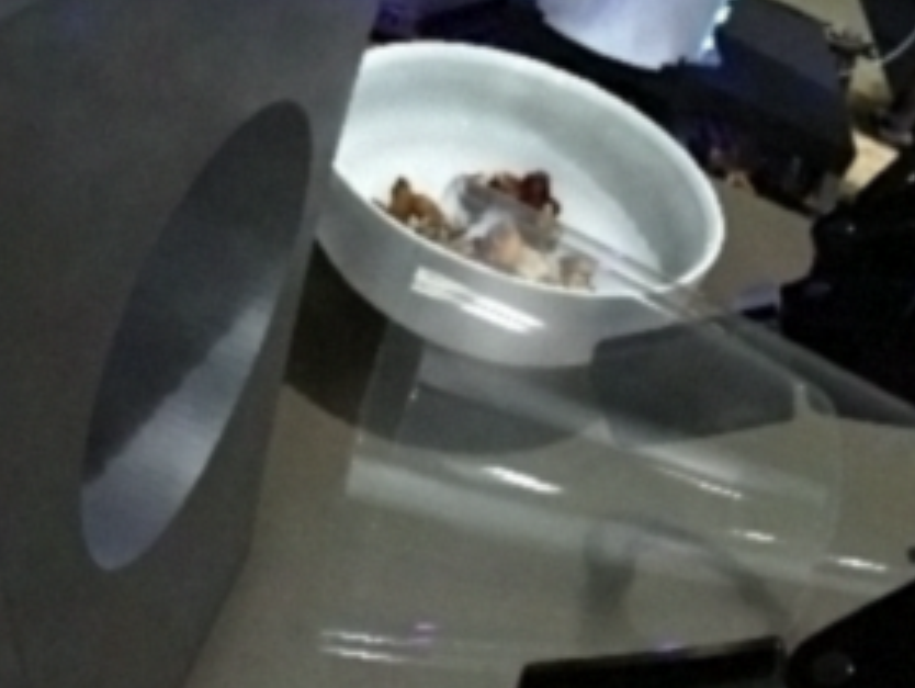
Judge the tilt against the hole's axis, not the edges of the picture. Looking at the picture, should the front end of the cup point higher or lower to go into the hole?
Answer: higher

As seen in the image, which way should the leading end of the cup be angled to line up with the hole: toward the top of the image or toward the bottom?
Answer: top

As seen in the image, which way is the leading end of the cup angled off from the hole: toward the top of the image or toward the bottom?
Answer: bottom
